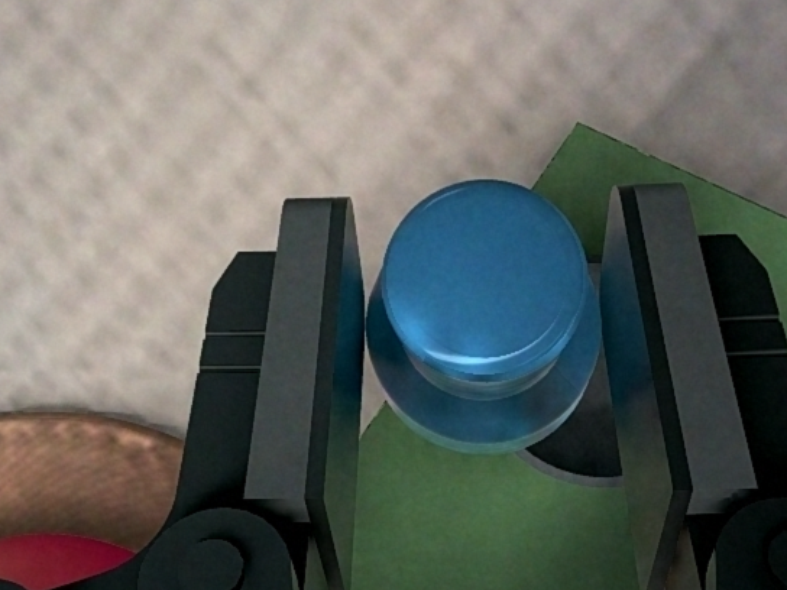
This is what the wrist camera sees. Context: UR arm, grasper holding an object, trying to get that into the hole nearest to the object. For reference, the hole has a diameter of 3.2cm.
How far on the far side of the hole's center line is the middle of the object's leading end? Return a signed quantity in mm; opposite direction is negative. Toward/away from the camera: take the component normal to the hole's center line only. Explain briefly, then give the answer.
Leading end at (481, 344), hole at (599, 365)
Gap along the axis ≈ 13.1 mm
Pushed straight in, it lands at (490, 378)
Its miss has a component of 2.4 px nearer to the camera
Scale that way ≈ 6.66 px/mm
Offset = 2.4 / 6.66 = 0.4 mm
Final answer: -0.4
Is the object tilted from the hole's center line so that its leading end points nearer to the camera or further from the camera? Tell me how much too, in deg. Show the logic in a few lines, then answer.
If it were straight, the object would be seen about 22° from end-on
It's seen about 7° from end-on
Its rear end leans 22 - 7 = 15° nearer to the camera, so its leading end points further from the camera
Final answer: Further, 15°
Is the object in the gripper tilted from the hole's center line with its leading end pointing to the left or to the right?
Left
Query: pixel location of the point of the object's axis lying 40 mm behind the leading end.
(483, 290)
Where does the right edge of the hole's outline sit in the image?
(717, 354)
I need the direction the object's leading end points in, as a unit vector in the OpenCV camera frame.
[0.09, 0.17, 0.98]
